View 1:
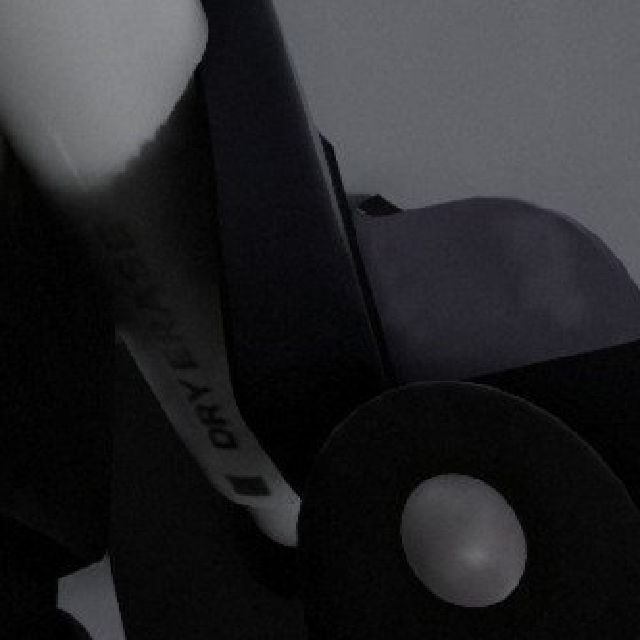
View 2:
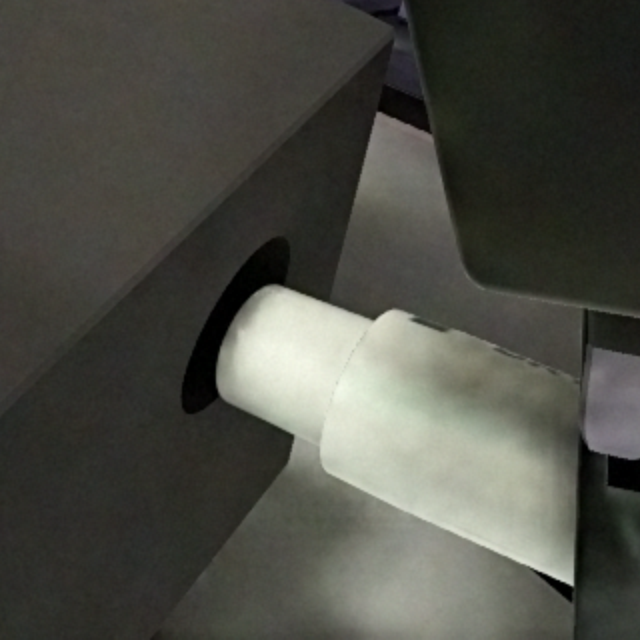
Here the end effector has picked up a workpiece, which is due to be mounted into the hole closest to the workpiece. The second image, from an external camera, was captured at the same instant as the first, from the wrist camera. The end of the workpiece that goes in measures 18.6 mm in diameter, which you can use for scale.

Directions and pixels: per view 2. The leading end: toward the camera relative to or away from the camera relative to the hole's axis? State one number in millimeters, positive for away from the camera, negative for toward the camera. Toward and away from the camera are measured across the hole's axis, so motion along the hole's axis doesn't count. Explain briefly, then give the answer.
View 2: leading end at (246, 340), hole at (237, 325)
View 1: leading end at (299, 493), hole at (309, 509)
Let g be the gap along the axis, d the offset away from view 2's camera, and s the offset downward in view 2
s ≈ 1.0 mm
In view 2 it looks 1.6 mm out along the axis: 0.96 g + 0.28 d = 1.6
In view 1 it looks -0.1 mm across the axis (right is positive): -0.68 d + 0.73 s = -0.1
Solving: g = 1.3 mm, d = 1.2 mm
So: 1.2
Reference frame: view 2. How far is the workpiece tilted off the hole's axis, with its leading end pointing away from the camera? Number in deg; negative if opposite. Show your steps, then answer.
If it were straight, the workpiece would be seen about 74° from end-on
It's seen about 68° from end-on
Its back end leans 74 - 68 = 6° toward the camera, so its leading end points away from the camera
So: 6
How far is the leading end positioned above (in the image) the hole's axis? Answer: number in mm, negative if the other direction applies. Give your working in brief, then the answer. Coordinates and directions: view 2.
Leading end at (246, 340), hole at (237, 325)
Gap along the axis ≈ 1.3 mm
Pushed straight in, it lands at (235, 334)
Its miss has a component of 9.3 px down in the image
Scale that way ≈ 9.73 px/mm
Offset = 9.3 / 9.73 = 1.0 mm
So: -1.0
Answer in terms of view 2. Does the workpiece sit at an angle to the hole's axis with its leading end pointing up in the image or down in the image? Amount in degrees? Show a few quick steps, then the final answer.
Leading end at (246, 340)
30 mm back along its center line: (505, 450)
If it were straight, that would be at (499, 475)
The difference has a component of 24.7 px up in the image
At about 10.13 px/mm, that's 24.7 / 10.13 = 2.4 mm
Its back end leans asin(2.4 / 30) = 5° that way, so its leading end points down in the image
So: Down, 5 degrees
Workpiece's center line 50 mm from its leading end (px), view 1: (161, 197)
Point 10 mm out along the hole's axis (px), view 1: (281, 456)
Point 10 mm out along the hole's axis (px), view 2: (320, 369)
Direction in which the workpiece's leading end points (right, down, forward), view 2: [-0.90, -0.33, 0.28]
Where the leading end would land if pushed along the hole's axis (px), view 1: (303, 500)
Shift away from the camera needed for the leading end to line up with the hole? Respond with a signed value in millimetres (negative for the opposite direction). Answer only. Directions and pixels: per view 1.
-1.5
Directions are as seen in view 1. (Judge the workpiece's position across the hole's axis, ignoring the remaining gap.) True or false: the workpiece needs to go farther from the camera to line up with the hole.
False
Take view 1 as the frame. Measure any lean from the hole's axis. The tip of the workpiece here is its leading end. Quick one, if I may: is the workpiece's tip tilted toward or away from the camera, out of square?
Away
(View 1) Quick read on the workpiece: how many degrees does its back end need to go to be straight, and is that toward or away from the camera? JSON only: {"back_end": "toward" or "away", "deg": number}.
{"back_end": "away", "deg": 8}
